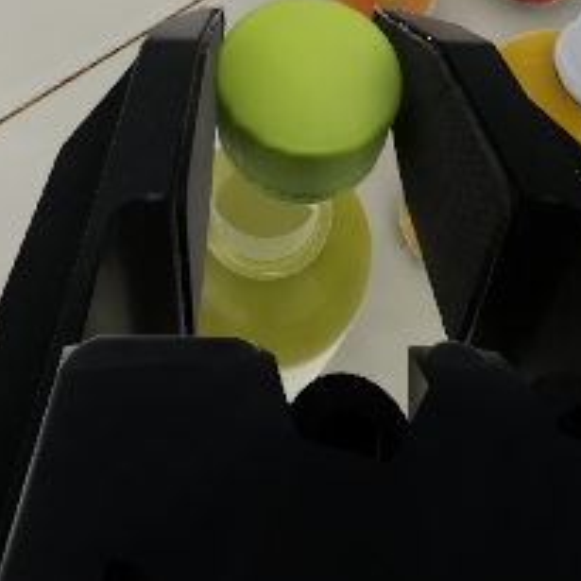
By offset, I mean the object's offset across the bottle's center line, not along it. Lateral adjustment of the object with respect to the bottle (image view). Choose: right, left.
Left
